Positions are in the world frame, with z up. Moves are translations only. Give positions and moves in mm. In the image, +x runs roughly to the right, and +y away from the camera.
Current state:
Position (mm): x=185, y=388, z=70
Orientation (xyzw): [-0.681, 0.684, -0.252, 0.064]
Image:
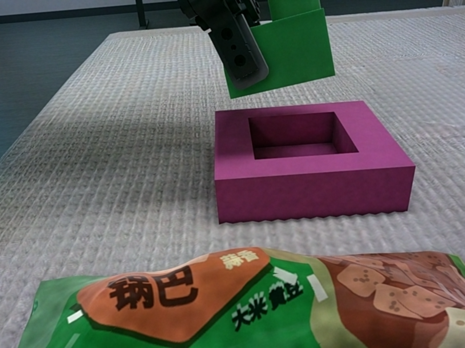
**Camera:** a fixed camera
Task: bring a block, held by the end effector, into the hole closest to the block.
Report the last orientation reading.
[-0.681, 0.684, -0.252, 0.064]

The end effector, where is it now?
x=185, y=388, z=70

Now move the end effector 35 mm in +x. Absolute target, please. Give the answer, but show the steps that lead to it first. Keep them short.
Now at x=185, y=388, z=70
Move by x=35, y=0, z=0
x: 185 + 35 = 220
y: 388 + 0 = 388
z: 70 + 0 = 70
Answer: x=220, y=388, z=70
